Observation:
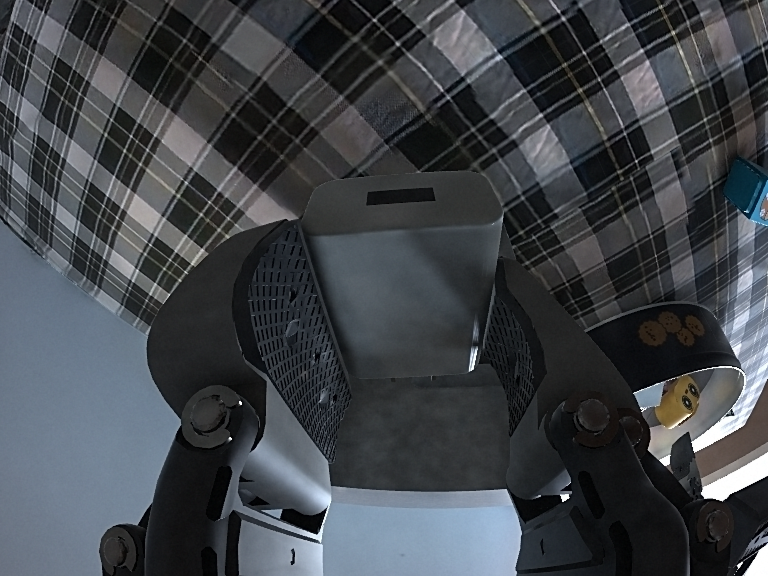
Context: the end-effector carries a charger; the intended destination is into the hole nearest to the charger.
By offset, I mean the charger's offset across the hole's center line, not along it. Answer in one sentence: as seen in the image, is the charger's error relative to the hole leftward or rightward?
Its error is leftward.

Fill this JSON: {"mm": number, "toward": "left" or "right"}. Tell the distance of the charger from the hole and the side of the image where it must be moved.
{"mm": 16.5, "toward": "right"}

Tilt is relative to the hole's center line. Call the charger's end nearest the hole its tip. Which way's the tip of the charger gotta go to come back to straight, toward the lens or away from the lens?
Toward

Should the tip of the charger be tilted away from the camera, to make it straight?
No

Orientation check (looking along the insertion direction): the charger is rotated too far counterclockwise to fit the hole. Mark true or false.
True

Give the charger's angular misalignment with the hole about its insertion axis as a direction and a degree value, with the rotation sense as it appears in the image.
anticlockwise 4 deg

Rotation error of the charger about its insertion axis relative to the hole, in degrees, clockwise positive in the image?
-4

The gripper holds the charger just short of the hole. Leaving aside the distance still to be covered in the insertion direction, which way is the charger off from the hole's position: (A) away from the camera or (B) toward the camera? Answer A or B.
B
